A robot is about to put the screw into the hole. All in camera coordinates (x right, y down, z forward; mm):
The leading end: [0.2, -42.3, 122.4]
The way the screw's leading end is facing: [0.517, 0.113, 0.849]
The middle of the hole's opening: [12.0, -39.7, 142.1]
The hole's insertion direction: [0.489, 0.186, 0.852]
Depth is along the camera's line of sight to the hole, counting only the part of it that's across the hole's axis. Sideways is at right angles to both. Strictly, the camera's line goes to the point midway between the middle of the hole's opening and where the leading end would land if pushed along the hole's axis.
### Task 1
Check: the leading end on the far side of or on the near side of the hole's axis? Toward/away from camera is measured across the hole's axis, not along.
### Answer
near side
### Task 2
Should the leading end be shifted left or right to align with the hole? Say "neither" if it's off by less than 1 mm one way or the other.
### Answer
right
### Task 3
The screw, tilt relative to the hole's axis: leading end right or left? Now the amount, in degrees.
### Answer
4.0° right
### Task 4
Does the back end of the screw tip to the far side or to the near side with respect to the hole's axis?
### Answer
near side
